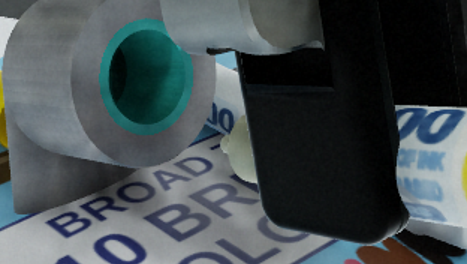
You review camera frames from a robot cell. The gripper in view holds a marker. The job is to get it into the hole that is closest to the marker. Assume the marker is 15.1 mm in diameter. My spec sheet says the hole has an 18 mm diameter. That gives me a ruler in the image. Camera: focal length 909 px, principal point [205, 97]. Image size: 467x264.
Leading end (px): [224, 143]
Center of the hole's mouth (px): [148, 77]
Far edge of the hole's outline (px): [185, 81]
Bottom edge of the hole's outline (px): [143, 124]
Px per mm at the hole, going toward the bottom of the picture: 5.3
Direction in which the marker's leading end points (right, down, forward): [-0.63, -0.02, 0.78]
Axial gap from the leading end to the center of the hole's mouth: 24.2 mm
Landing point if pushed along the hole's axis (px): [139, 131]
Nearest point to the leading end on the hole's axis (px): [233, 82]
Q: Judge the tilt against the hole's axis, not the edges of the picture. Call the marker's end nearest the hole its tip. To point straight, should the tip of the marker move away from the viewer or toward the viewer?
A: toward
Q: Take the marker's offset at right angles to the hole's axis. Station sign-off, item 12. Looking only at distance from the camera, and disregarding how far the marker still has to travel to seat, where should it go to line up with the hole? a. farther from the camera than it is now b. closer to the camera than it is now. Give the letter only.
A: a
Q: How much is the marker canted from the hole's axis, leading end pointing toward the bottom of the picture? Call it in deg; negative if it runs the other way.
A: 1.7
